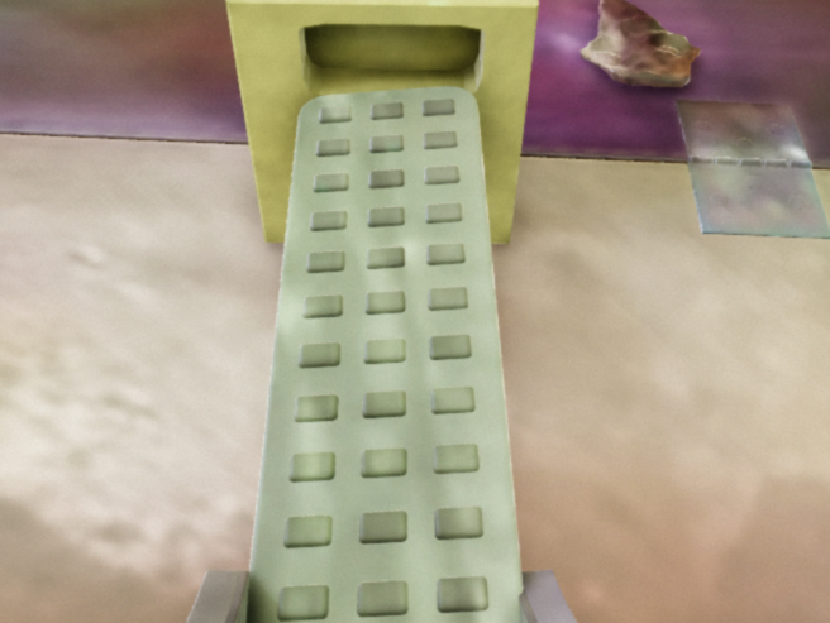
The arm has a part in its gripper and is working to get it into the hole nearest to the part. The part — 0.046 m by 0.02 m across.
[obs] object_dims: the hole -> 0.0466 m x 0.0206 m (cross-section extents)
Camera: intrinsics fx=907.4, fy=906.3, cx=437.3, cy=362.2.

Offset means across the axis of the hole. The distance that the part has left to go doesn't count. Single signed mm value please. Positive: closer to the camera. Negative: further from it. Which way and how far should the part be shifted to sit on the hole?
14.6
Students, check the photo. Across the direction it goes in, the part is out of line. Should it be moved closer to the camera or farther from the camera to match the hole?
Closer
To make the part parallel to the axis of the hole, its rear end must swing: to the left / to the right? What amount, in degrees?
0°
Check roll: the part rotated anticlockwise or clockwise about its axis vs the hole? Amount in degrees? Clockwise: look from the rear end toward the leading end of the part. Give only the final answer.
Anticlockwise, 5°
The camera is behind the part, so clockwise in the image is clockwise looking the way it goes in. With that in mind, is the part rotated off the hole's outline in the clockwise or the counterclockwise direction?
It's rotated off in the counterclockwise direction.
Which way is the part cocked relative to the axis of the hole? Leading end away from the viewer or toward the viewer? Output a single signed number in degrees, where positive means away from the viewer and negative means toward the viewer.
-1
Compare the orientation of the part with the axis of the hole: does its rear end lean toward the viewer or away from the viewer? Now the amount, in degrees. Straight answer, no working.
Away, 1°
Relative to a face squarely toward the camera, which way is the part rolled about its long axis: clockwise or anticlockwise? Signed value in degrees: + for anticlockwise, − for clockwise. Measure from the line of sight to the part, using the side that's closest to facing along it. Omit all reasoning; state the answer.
6
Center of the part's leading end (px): [390, 116]
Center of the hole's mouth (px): [392, 61]
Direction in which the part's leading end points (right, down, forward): [-0.03, -0.78, 0.62]
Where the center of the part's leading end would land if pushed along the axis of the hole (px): [390, 109]
